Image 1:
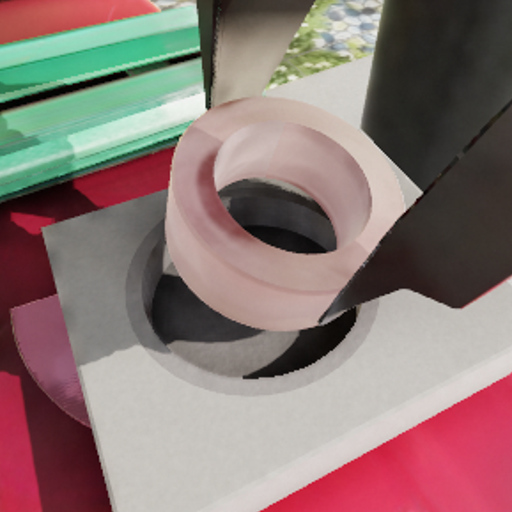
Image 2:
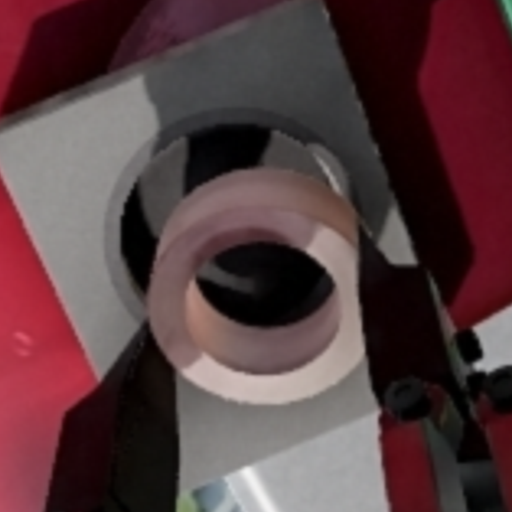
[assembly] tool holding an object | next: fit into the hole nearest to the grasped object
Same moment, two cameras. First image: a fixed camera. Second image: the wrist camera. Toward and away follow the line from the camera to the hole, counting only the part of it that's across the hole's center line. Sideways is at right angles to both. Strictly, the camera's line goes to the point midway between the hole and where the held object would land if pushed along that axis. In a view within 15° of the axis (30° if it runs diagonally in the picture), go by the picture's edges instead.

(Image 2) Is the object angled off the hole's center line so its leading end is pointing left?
no

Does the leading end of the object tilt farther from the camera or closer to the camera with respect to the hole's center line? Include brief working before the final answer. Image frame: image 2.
Leading end at [265, 266]
10 mm back along its center line: [264, 292]
If it were straight, that would be at [272, 280]
The difference has a component of 7.5 px farther from the camera
At about 5.12 px/mm, that's 7.5 / 5.12 = 1.5 mm
Its back end leans asin(1.5 / 10) = 9° that way, so its leading end points closer to the camera
=> closer

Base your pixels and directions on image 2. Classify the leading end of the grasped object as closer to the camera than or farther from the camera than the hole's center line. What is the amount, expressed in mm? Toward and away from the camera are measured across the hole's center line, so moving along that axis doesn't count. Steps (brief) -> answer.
Image 2: leading end at [265, 266], hole at [235, 238]
Image 1: leading end at [271, 233], hole at [253, 274]
Let g be the gap along the axis, d the offset away from image 2's camera, and s the offset to the right in image 2
s ≈ 2.9 mm
In image 2 it looks 7.3 mm out along the axis: 0.27 g + 0.96 d - 0.02 s = 7.3
In image 1 it looks 8.2 mm out along the axis: 0.59 g + 0.36 d + 0.72 s = 8.2
Solving: g = 6.9 mm, d = 5.7 mm
=> farther, 5.7 mm

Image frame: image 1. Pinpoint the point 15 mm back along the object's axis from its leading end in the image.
[293, 188]

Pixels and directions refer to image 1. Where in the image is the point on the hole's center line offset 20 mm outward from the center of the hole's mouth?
[251, 206]

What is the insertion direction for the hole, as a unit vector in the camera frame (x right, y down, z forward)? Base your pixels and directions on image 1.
[-0.02, 0.61, 0.79]

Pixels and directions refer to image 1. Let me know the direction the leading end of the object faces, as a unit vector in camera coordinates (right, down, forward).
[-0.26, 0.48, 0.84]

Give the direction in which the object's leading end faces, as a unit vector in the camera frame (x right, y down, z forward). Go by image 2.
[0.03, -0.48, 0.88]

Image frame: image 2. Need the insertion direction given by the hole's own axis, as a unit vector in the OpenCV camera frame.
[-0.13, -0.26, 0.96]

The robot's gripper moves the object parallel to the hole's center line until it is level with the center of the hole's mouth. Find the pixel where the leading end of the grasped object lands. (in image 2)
[260, 256]

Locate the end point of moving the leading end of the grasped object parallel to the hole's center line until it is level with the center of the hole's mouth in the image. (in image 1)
[271, 254]

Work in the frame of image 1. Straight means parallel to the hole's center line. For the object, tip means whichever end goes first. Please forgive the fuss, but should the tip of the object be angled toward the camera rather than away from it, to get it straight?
Yes

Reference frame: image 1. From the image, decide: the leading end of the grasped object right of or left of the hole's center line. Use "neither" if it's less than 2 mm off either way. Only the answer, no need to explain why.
right

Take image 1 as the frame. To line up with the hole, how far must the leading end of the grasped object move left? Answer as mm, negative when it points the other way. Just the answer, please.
3.7
